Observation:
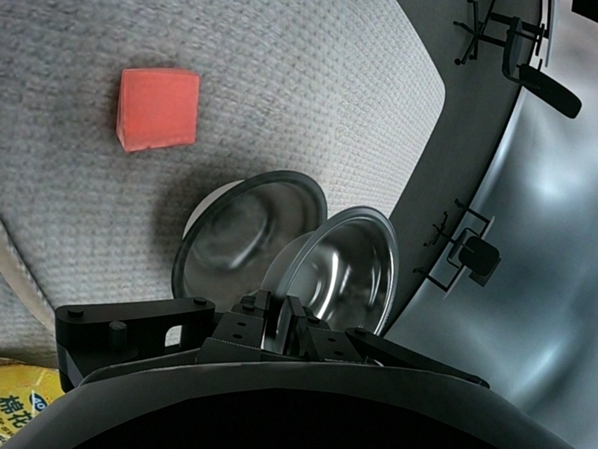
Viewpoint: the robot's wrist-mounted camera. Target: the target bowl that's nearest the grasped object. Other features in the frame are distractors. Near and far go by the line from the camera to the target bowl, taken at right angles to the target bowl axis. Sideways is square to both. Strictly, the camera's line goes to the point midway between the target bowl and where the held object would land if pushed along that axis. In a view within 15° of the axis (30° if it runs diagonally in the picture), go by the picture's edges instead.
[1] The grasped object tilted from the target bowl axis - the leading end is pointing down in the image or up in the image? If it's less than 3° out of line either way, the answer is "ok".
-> Down
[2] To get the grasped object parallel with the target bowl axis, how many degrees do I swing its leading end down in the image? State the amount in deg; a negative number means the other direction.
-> -13
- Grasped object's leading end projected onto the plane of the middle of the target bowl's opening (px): x=278, y=266
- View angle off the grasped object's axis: 50°
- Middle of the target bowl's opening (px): x=260, y=258
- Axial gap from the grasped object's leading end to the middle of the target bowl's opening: 26.4 mm
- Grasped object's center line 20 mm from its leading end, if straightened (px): x=318, y=305
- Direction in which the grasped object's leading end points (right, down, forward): [-0.68, -0.18, 0.71]
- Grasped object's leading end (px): x=300, y=287
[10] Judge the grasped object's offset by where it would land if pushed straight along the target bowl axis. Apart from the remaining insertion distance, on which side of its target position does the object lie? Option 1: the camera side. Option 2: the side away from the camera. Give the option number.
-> 2
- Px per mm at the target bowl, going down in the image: 1.4
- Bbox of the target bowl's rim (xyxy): [182, 181, 320, 318]
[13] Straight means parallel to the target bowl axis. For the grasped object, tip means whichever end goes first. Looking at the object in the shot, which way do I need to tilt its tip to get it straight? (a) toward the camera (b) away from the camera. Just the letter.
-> a
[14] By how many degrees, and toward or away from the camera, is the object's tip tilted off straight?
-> 16 degrees, away from the camera.
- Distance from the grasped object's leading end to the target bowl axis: 25.5 mm
